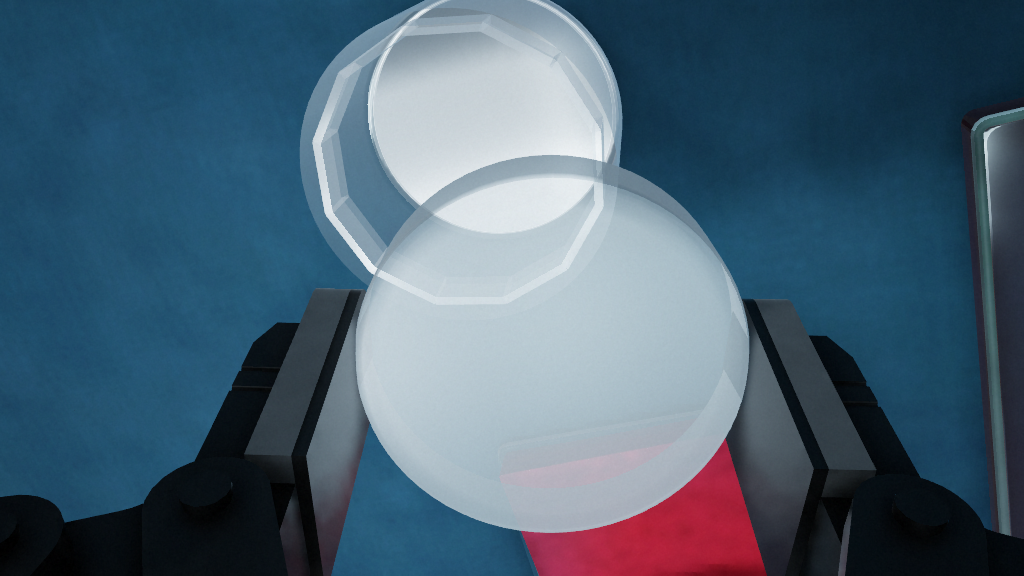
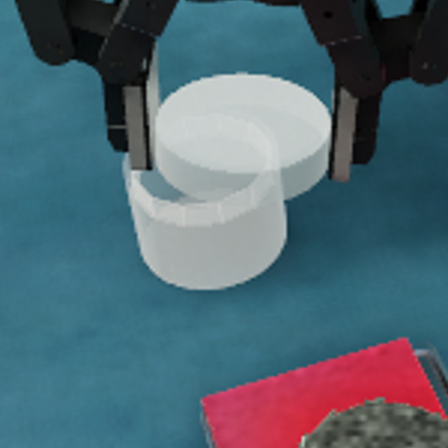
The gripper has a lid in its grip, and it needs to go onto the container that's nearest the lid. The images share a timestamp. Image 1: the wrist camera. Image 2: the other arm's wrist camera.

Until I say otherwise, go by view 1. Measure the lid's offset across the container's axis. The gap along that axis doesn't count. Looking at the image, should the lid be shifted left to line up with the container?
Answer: Yes
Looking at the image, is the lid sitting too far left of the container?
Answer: No
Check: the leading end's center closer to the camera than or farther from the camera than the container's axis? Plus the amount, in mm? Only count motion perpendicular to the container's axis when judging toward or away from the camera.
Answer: Farther, 12 mm
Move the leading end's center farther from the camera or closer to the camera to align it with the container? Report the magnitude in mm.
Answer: Closer, 12 mm
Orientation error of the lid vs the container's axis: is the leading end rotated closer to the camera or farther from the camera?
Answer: Farther
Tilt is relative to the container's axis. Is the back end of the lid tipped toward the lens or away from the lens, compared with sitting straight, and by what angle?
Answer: Toward the lens, 6°
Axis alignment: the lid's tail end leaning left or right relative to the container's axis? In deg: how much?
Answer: Right, 5 degrees
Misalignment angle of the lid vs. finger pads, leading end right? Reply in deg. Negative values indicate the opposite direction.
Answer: 0
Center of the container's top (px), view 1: [457, 174]
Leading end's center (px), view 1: [549, 334]
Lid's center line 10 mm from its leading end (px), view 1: [550, 363]
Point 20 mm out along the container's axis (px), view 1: [429, 218]
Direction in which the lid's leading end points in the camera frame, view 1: [0.02, -0.35, 0.93]
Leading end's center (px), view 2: [242, 152]
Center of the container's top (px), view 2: [200, 159]
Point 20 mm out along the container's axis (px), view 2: [193, 111]
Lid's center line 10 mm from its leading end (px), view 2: [243, 126]
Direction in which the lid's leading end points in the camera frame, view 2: [-0.14, 0.75, 0.64]
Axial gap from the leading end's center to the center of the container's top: 17 mm
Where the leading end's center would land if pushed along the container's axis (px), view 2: [248, 194]
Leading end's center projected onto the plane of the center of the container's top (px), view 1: [559, 286]
